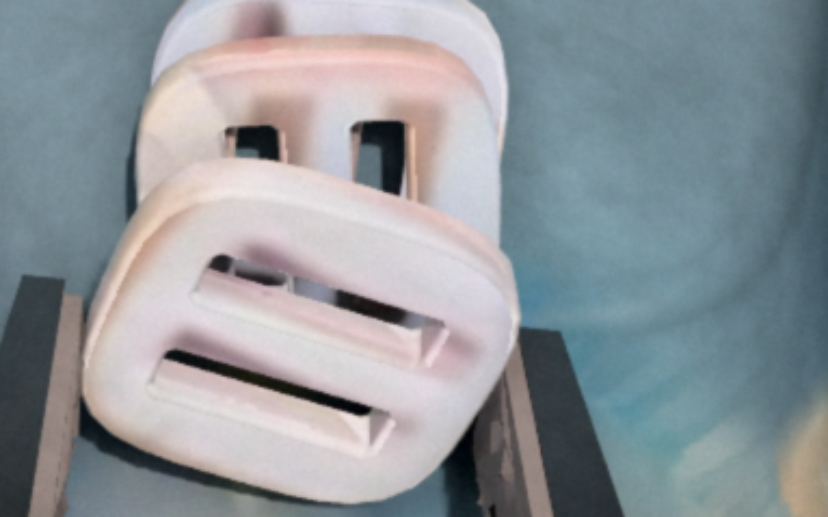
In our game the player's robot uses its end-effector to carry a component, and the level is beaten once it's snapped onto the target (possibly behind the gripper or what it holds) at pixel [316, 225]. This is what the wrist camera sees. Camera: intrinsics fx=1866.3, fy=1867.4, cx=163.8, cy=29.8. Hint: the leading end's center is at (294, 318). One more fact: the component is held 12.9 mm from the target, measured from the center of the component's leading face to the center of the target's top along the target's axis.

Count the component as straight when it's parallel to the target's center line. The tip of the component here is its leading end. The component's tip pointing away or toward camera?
toward
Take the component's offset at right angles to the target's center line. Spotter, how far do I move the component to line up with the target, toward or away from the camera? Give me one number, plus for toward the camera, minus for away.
+2 mm
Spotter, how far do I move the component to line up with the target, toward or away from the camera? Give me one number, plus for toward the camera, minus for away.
+2 mm
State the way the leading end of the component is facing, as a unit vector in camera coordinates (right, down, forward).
[0.06, -0.57, 0.82]
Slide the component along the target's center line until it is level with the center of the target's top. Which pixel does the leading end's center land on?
(294, 243)
